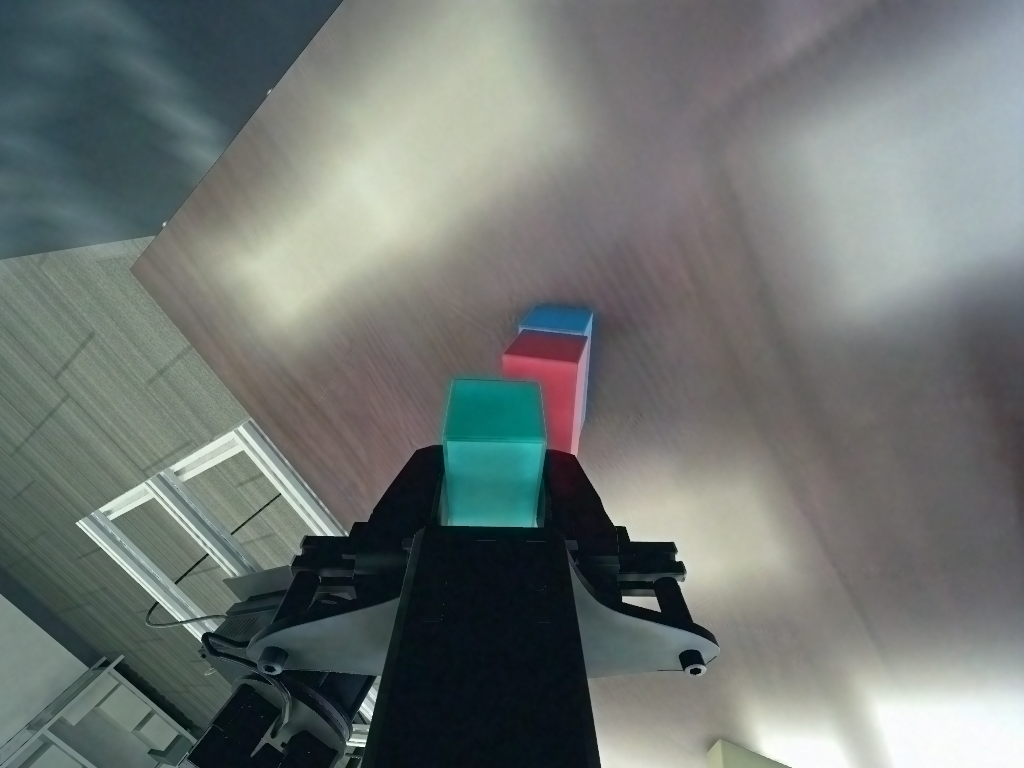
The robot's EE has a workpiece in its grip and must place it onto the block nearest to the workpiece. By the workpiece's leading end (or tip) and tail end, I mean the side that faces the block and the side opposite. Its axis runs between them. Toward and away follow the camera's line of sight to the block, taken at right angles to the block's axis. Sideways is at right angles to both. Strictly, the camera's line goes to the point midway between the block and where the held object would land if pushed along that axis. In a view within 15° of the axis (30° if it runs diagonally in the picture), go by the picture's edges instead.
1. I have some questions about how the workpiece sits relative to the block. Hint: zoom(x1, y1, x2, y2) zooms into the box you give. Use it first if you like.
zoom(400, 280, 680, 560)
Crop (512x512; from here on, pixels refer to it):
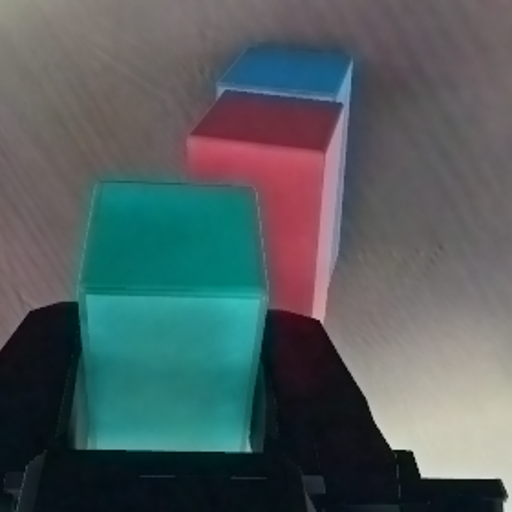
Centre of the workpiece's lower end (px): x=173, y=294
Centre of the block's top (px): x=250, y=268
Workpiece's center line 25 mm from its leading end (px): x=170, y=396
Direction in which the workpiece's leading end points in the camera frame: [-0.01, -0.63, 0.78]
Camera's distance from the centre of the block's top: 16.9 cm
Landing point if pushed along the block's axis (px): x=195, y=256
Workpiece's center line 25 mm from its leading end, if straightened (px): x=126, y=373
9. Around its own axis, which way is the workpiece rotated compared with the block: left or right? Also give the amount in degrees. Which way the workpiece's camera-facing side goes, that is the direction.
Right, 4 degrees
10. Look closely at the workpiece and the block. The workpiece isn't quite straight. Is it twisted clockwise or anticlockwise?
clockwise
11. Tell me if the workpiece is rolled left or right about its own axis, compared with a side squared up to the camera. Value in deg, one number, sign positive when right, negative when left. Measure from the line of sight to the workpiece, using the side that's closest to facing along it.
0
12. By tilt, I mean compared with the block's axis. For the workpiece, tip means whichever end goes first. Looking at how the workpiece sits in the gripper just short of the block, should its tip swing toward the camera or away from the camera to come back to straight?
Its tip should swing 3° away from the camera.
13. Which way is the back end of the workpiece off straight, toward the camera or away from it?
Away from the camera, by 3°.
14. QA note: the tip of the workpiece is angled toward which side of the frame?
Left
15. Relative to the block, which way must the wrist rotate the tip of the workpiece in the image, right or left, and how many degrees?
Right, 21 degrees
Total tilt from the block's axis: 21 degrees
